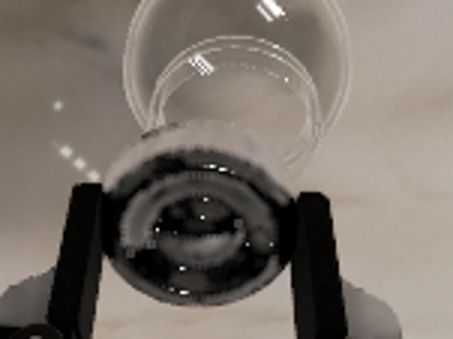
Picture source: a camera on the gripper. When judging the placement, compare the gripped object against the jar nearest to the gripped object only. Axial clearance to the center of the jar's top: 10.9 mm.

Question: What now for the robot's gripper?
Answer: Tilt the gripped object's back end 4° left and 2° farther from the camera, pivoting on its leading end. Move the gripped object 8 mm right and 15 mm closer to the camera. Then push it straight on.
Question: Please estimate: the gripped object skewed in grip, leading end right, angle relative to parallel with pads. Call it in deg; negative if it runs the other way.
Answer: -1
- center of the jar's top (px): [233, 138]
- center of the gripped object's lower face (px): [198, 204]
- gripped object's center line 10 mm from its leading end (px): [198, 227]
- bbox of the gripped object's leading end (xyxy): [102, 119, 295, 277]
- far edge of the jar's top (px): [226, 207]
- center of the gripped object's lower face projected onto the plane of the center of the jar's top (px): [201, 181]
